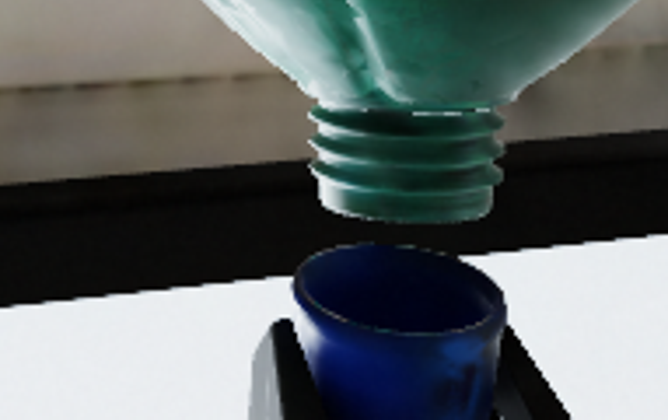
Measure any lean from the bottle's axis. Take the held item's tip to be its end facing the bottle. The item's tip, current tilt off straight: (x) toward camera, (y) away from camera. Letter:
x
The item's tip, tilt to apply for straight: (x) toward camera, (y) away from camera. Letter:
y
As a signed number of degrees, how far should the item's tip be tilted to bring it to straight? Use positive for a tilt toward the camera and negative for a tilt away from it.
-10.9°
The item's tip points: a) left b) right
b
